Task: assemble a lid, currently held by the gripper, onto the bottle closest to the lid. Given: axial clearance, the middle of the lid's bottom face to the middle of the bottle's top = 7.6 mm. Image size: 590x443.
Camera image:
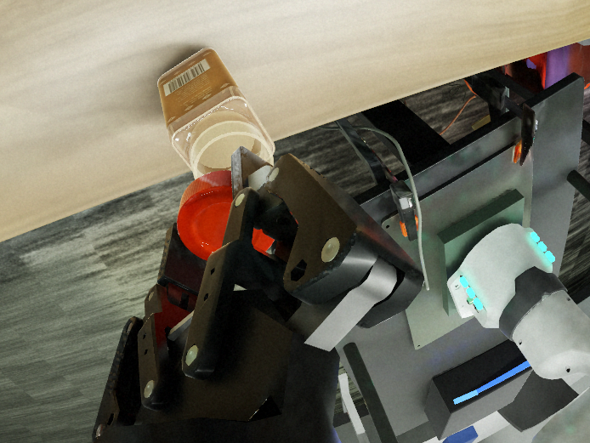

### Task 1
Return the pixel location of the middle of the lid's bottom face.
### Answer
(228, 210)
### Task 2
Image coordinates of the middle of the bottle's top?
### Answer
(234, 167)
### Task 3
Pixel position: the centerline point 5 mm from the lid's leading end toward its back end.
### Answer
(227, 216)
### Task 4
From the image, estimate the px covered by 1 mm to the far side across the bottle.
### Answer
1.8
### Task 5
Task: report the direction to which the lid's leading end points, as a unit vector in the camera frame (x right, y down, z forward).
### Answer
[0.06, -0.57, 0.82]
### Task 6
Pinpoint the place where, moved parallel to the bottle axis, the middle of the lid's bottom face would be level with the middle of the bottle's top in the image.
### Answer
(224, 200)
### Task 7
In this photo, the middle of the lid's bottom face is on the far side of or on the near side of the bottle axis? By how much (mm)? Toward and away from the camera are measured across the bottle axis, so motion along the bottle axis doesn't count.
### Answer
far side, 15.6 mm
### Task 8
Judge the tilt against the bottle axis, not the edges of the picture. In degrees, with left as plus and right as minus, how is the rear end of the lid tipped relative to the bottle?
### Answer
+12°
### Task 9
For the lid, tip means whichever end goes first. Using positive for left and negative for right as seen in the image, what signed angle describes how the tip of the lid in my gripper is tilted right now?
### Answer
-12°
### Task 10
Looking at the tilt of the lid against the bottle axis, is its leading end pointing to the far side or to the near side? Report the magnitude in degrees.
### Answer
far side, 6°
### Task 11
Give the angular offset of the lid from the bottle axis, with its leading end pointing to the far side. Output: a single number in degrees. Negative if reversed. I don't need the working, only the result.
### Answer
+6
